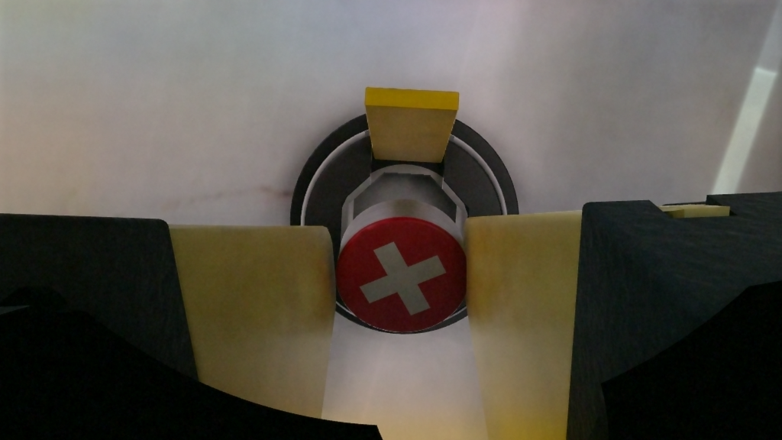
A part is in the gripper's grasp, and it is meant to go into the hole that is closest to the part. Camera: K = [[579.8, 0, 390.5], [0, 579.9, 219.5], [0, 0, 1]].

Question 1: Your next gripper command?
Swing the part's back end 20 deg up in the image, pivoting on its leading end. Then guide it straight in.
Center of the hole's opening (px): (403, 239)
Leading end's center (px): (402, 255)
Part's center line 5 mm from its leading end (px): (402, 270)
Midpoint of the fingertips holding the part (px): (402, 256)
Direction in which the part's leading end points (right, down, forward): [0.02, -0.45, 0.89]
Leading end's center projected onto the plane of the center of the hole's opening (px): (403, 239)
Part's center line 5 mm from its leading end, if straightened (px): (402, 260)
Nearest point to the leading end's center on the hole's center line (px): (402, 255)
